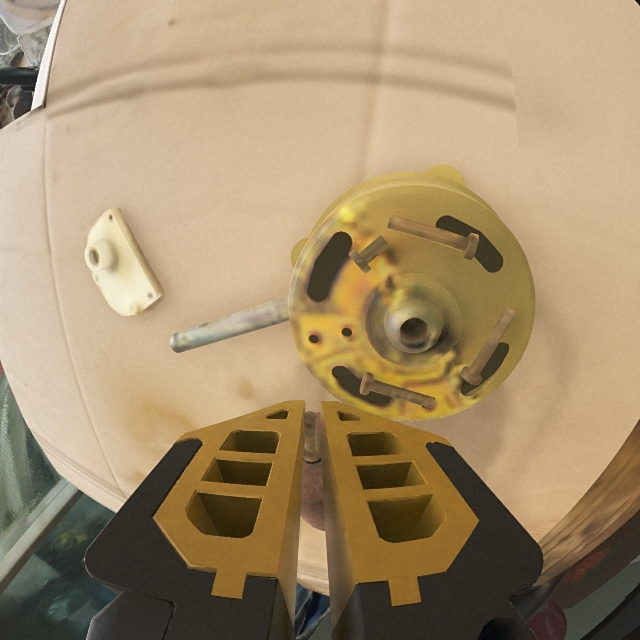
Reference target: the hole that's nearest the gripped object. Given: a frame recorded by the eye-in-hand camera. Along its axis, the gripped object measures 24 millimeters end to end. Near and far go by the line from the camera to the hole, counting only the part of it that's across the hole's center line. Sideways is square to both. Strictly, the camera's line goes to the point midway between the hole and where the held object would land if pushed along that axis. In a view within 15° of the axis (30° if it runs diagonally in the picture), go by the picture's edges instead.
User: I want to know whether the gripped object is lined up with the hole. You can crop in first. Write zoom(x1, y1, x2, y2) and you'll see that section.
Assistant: zoom(230, 390, 340, 500)
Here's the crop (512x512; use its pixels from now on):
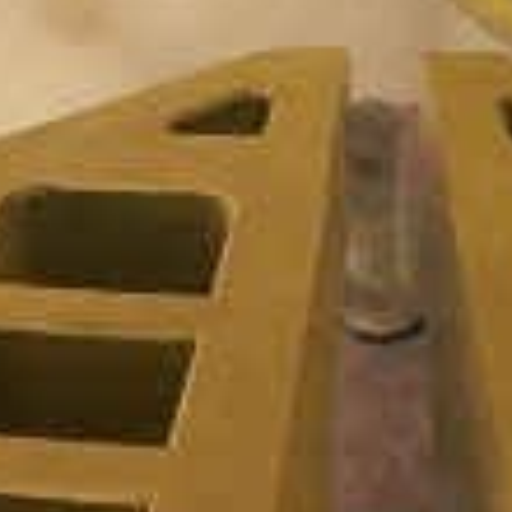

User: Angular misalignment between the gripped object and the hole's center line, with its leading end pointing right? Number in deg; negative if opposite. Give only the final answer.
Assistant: -11

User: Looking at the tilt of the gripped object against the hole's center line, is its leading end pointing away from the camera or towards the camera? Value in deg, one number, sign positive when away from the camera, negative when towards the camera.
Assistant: 11

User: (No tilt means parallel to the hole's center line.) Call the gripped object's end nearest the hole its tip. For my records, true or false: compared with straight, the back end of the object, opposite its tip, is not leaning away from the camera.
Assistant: True

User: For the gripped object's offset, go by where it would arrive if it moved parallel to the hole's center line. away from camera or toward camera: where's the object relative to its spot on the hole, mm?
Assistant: toward camera, 2.7 mm

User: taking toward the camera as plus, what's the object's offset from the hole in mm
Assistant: +2.7 mm

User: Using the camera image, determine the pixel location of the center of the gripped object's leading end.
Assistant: (380, 295)

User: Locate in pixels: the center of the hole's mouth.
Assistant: (390, 296)

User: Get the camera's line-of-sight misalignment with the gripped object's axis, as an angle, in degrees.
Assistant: 26

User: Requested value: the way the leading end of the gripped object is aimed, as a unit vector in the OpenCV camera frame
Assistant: [0.00, 0.75, 0.66]

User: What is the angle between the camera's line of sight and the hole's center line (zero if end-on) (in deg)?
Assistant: 34

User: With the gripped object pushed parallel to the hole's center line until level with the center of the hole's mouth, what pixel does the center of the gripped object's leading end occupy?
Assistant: (398, 326)

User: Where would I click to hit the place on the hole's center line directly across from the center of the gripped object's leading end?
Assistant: (372, 265)
